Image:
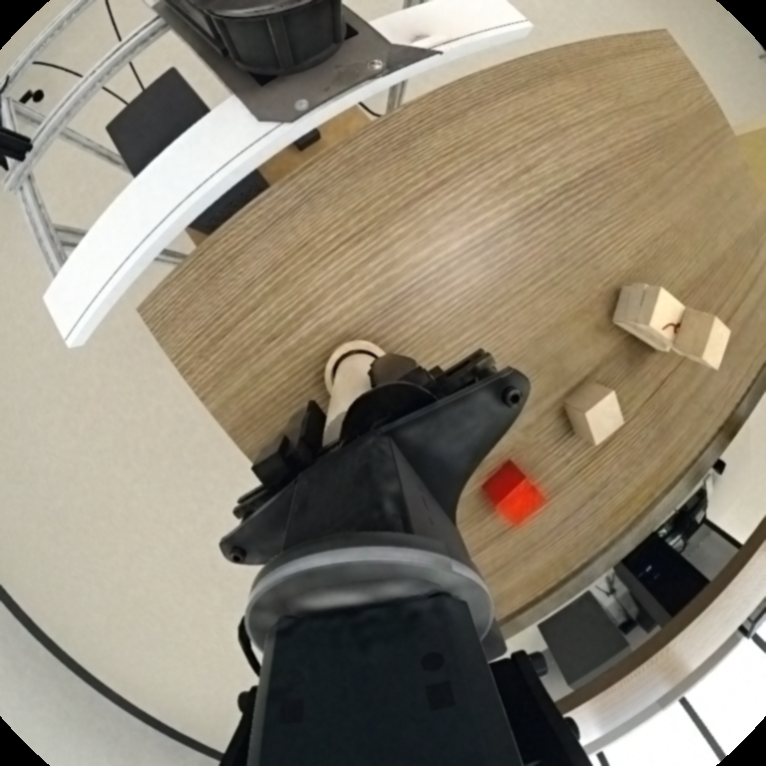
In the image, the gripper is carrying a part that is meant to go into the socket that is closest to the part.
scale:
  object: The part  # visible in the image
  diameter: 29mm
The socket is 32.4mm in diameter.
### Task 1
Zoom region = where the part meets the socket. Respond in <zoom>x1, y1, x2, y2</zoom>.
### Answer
<zoom>300, 310, 410, 420</zoom>
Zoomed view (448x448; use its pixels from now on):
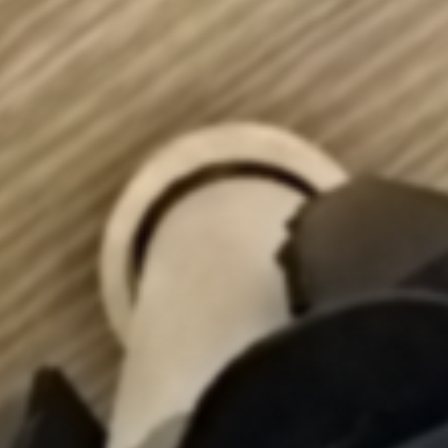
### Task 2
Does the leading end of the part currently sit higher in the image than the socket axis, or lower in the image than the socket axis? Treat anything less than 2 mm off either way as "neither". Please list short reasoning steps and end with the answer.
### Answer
Leading end at (245, 276), socket at (240, 273)
Gap along the axis ≈ 1.8 mm
Pushed straight in, it lands at (245, 274)
Its miss has a component of 0.9 px toward the bottom of the picture
Scale that way ≈ 6.78 px/mm
Offset = 0.9 / 6.78 = 0.1 mm
So: neither
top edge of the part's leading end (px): (243, 177)
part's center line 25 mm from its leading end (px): (247, 327)
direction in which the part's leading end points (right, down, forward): [-0.08, -0.27, 0.96]
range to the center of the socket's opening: 20.7 cm
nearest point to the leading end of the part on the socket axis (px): (240, 275)
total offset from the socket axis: 0.7 mm
